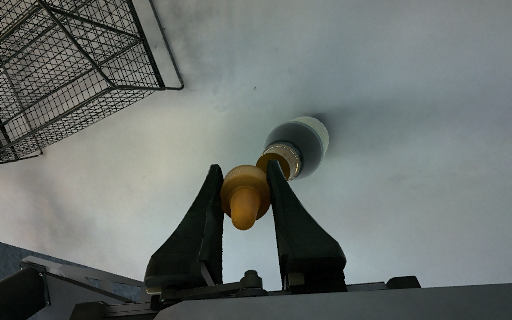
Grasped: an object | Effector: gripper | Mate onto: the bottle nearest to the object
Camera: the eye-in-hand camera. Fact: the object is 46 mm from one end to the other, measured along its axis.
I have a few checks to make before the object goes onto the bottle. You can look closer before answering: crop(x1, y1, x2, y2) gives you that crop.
crop(190, 80, 360, 250)
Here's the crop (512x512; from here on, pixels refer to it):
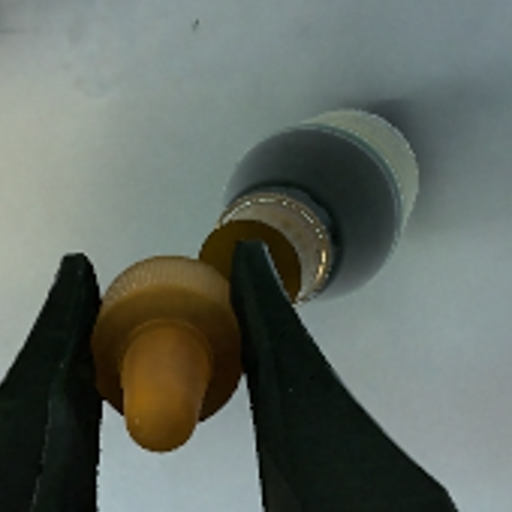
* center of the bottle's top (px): [248, 272]
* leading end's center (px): [170, 323]
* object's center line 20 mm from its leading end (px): [166, 362]
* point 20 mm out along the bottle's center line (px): [221, 297]
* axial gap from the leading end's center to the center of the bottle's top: 20.1 mm
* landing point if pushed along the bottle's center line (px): [201, 296]
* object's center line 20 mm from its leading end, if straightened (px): [132, 357]
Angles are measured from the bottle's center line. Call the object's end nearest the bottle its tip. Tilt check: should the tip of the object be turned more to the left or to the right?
right
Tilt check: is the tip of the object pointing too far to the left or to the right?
left
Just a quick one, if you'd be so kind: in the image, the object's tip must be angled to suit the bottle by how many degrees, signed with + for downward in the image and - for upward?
+1.7°
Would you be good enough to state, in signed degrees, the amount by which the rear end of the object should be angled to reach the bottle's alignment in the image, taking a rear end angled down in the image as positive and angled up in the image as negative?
-1.7°
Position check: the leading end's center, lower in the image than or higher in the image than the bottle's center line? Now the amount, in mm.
6.9 mm lower
